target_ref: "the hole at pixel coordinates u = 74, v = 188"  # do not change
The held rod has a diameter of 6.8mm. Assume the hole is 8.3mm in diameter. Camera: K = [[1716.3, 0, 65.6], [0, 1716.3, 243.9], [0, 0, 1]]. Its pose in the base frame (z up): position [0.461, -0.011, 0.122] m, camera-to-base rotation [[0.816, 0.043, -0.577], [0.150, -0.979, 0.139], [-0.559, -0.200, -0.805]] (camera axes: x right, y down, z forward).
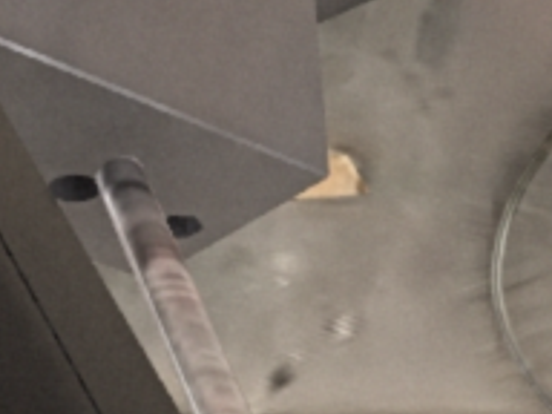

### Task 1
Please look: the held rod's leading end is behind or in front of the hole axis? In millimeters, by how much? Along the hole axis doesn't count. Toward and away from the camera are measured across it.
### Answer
In front, 15.9 mm
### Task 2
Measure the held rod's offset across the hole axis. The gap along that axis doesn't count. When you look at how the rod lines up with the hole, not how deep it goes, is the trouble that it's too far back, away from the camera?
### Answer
No
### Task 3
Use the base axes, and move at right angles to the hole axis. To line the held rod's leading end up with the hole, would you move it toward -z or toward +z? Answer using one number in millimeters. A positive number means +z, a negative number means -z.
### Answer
-9.5
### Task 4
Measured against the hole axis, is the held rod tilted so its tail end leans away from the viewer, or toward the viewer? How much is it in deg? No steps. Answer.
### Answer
Toward, 18.5°
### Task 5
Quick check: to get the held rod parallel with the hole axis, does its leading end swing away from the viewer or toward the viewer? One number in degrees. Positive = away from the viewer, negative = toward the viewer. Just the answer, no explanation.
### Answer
-18.5
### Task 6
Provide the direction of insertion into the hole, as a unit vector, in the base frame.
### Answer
[-0.31, 0.93, -0.20]
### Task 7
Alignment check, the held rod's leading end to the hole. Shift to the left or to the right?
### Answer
Left
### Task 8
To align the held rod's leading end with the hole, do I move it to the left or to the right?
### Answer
Left
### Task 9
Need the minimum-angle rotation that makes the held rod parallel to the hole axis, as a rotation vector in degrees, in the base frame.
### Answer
[8, -2, -22]
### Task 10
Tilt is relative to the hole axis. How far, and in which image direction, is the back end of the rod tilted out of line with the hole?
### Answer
14.7° to the right
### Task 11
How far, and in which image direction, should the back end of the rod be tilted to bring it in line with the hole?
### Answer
14.7° to the left
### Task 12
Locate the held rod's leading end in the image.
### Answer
(119, 174)
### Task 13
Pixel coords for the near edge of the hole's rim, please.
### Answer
(73, 174)
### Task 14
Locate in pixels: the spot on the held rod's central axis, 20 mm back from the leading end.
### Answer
(160, 270)
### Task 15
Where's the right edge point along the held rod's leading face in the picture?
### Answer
(142, 170)
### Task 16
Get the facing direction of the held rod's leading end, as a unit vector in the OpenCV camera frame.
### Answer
[-0.25, -0.66, 0.70]
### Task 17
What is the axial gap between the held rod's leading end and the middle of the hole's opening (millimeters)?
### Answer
6.9 mm
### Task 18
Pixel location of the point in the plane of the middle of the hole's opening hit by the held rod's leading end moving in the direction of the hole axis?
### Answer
(118, 132)
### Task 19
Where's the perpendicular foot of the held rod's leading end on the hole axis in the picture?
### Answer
(74, 229)
